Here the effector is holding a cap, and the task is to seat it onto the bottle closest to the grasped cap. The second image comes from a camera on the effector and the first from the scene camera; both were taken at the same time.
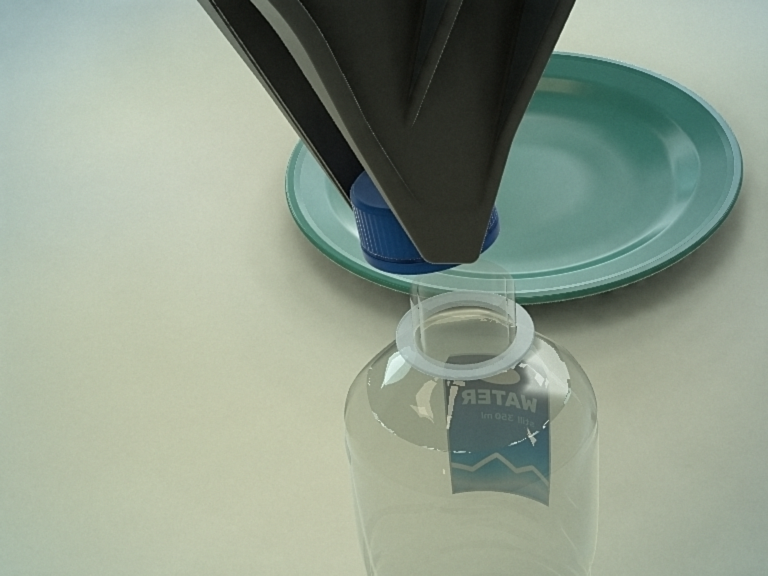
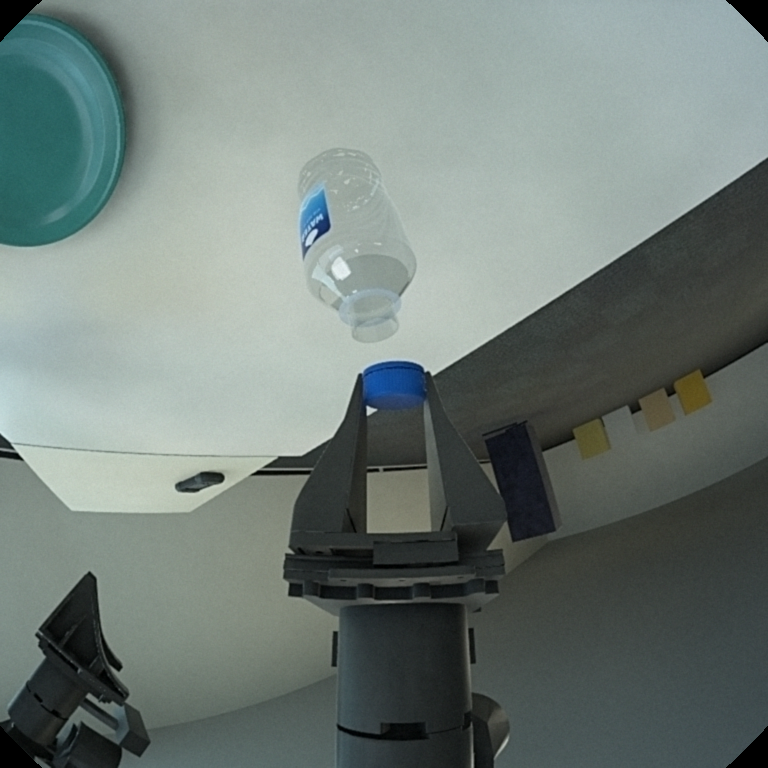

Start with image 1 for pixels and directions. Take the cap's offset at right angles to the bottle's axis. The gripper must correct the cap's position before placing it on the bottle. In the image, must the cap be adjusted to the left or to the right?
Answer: To the right
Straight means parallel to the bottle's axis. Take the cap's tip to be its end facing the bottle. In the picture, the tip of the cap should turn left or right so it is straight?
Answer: left
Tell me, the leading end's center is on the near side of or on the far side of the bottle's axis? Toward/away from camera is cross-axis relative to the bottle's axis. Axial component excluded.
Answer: near side
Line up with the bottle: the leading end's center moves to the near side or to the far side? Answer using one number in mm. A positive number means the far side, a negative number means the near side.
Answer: 7.9
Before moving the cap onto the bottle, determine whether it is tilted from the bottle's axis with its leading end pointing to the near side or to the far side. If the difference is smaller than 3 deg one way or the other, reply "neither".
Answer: near side
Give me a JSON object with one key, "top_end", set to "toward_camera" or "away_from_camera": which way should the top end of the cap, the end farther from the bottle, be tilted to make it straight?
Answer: {"top_end": "toward_camera"}
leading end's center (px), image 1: [431, 238]
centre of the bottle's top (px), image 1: [462, 288]
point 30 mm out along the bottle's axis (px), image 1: [455, 177]
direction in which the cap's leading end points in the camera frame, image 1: [0.21, 0.85, 0.49]
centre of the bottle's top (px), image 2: [375, 330]
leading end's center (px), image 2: [393, 372]
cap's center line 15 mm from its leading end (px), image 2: [395, 402]
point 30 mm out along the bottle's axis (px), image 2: [389, 386]
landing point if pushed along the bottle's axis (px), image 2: [384, 337]
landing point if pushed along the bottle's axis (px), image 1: [436, 312]
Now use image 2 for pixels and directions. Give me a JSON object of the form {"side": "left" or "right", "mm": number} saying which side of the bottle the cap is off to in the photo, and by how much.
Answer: {"side": "right", "mm": 3.5}
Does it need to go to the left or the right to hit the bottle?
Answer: left
